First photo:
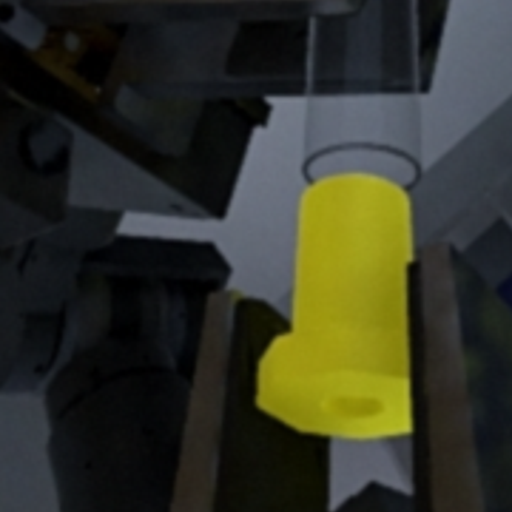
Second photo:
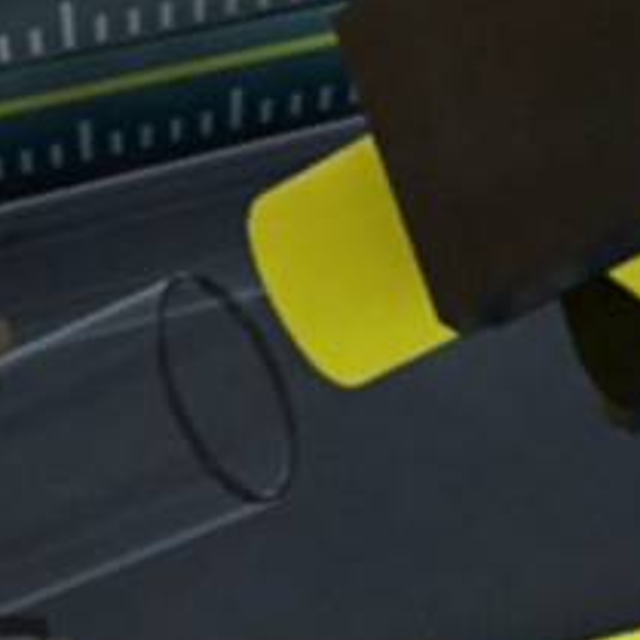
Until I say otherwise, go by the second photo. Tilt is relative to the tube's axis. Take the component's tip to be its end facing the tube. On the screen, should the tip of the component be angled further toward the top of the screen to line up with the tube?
Yes

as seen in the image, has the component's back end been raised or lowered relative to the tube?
it's been raised.

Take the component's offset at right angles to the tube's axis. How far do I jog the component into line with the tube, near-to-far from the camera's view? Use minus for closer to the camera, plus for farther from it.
-4 mm

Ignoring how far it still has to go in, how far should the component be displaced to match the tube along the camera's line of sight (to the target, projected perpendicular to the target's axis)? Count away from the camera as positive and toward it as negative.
-4 mm

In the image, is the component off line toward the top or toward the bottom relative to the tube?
Toward the top

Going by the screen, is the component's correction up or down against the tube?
The correction is down on the screen.

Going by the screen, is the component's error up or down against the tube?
The error is up on the screen.

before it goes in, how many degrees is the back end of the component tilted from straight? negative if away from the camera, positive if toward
-5°
